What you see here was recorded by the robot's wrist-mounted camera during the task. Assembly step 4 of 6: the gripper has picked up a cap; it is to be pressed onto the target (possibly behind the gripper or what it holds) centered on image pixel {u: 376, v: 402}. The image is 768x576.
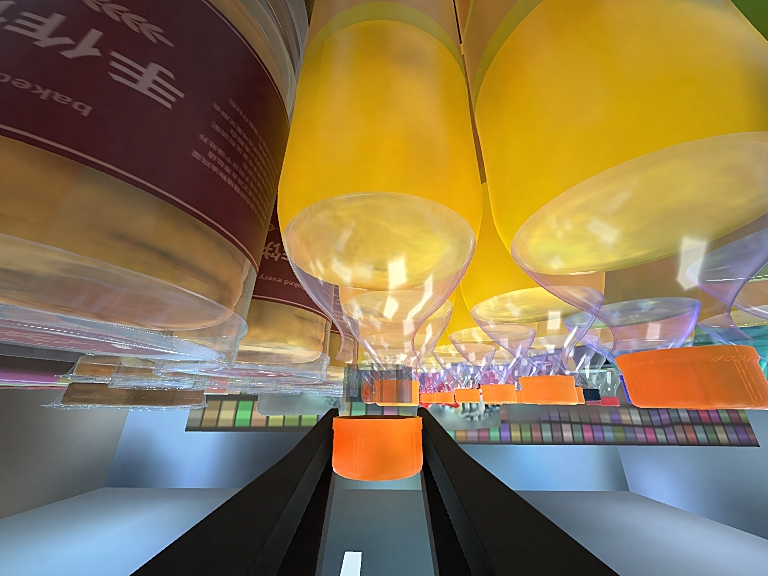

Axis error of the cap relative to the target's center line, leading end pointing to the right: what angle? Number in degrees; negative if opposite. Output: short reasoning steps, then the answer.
Leading end at [377, 416]
10 mm back along its center line: [377, 449]
If it were straight, that would be at [377, 449]
The difference has a component of 0.4 px to the right
At about 2.92 px/mm, that's 0.4 / 2.92 = 0.1 mm
Its rear end leans asin(0.1 / 10) = 1° that way, so its leading end points to the left
Answer: -1

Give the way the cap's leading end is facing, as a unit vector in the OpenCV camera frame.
[0.00, -0.92, 0.38]

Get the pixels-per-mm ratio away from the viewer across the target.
0.0

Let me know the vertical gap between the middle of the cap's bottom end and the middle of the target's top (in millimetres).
4.7 mm

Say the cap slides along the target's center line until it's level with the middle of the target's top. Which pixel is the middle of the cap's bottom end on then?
[378, 402]
